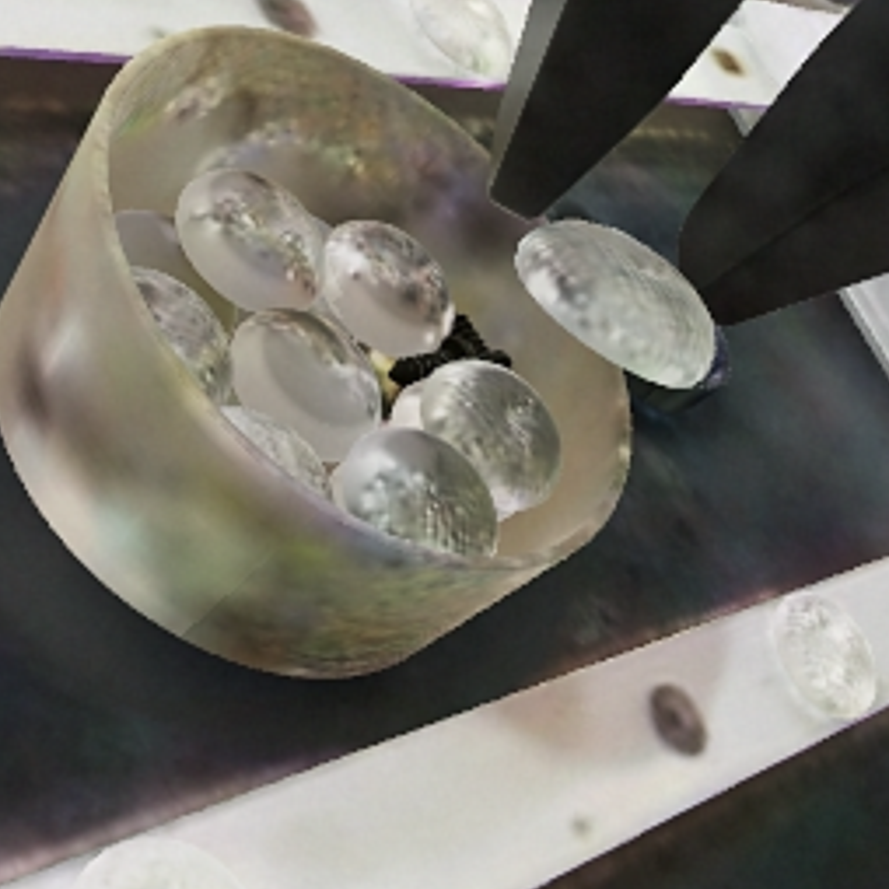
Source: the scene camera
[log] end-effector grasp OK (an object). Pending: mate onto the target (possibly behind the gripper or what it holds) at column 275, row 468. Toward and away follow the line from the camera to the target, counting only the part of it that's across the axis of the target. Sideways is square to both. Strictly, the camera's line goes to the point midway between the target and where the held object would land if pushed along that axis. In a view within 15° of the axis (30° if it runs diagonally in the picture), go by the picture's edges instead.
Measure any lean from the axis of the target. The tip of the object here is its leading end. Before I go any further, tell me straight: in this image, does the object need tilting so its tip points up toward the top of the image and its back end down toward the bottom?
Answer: Yes

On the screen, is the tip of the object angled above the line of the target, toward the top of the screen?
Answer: No

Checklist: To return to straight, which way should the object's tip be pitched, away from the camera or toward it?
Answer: The tip should be pitched 12.4° away from the camera.

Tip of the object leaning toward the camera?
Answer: Yes

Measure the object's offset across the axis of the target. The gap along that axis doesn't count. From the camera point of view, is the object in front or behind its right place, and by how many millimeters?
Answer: Behind, 4.7 mm
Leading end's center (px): [607, 316]
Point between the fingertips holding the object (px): [595, 235]
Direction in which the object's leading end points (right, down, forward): [-0.47, 0.66, 0.59]
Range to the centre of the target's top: 11.6 cm
